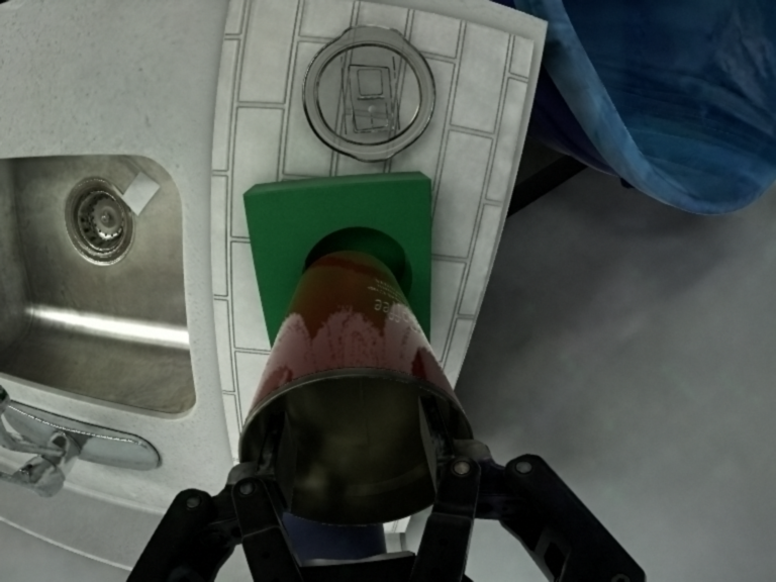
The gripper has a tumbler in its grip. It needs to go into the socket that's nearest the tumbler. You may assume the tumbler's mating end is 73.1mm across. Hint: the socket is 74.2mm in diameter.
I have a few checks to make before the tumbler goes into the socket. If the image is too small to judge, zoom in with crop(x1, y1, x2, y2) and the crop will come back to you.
crop(140, 162, 560, 582)
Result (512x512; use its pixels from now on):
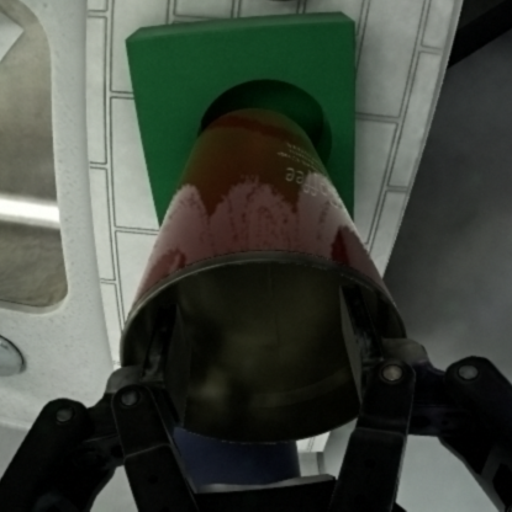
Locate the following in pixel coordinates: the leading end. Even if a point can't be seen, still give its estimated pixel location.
(253, 167)
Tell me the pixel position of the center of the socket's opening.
(264, 144)
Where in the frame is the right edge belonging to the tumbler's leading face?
(315, 162)
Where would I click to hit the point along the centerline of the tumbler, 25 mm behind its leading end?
(254, 188)
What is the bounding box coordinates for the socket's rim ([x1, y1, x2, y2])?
[197, 79, 331, 202]
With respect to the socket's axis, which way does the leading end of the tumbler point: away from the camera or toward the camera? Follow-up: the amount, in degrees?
1° away
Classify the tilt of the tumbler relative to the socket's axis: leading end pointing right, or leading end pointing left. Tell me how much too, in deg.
0°
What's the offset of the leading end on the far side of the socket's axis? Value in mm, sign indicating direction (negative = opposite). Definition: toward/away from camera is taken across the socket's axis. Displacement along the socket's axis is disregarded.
11.4
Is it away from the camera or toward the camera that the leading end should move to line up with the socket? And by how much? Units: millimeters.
11.4 mm toward
